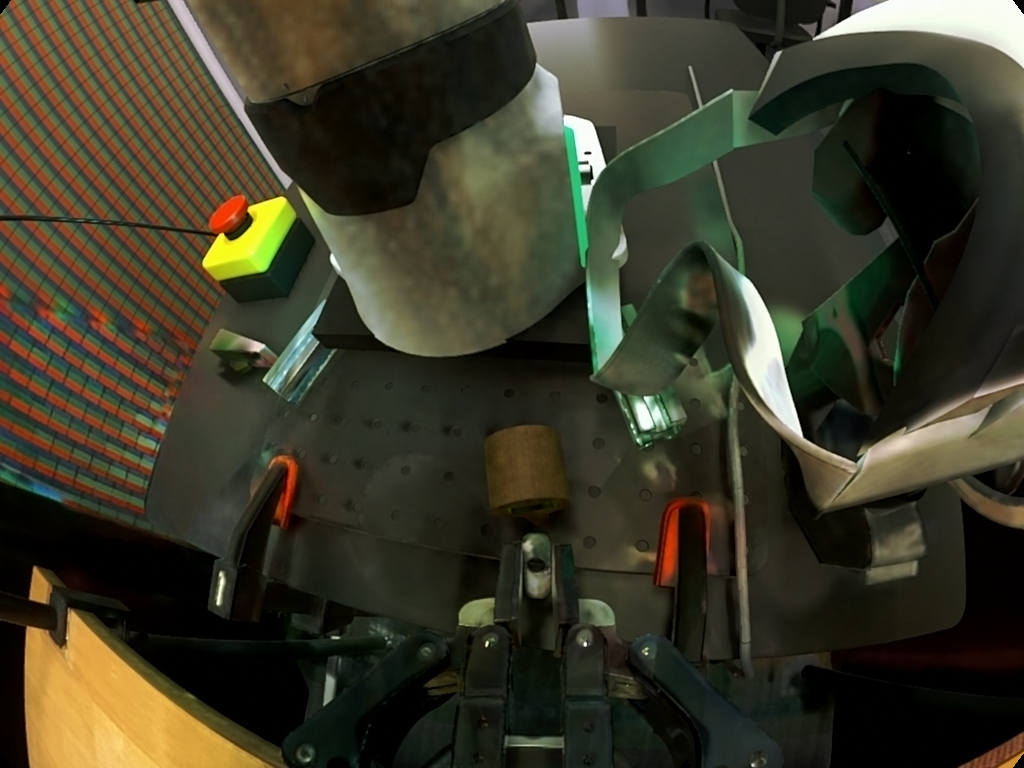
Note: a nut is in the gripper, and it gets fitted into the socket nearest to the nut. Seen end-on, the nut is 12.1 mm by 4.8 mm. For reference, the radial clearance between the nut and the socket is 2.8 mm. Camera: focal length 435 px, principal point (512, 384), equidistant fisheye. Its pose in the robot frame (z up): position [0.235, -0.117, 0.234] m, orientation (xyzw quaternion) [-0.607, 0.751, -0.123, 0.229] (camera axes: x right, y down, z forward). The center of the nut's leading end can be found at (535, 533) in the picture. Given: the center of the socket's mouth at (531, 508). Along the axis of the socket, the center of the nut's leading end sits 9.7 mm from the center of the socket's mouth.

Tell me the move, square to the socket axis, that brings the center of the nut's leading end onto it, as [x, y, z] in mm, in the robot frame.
[0.0, 0.0, 3.7]
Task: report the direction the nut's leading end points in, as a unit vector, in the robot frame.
[0.99, -0.15, 0.02]
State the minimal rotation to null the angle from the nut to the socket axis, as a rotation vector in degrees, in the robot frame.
[0, 1, 6]
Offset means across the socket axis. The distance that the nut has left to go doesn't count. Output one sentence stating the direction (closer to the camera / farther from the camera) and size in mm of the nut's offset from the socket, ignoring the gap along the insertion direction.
The nut is 3.7 mm farther from the camera.
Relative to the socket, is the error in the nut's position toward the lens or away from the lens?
Away from the lens
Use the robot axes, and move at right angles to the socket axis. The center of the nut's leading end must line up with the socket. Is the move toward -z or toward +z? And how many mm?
+z, 3.7 mm
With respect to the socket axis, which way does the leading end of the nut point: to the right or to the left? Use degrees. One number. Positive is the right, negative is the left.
6
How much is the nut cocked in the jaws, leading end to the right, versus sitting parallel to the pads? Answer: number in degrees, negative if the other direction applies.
-2
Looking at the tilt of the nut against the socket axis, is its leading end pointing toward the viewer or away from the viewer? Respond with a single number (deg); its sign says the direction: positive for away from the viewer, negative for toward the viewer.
-2
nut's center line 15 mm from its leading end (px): (536, 570)
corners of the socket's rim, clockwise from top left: (506, 508), (552, 501), (554, 507), (511, 513)
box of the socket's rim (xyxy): [506, 501, 554, 513]
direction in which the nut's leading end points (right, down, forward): [-0.01, -0.89, 0.45]
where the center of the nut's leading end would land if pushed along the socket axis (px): (532, 510)
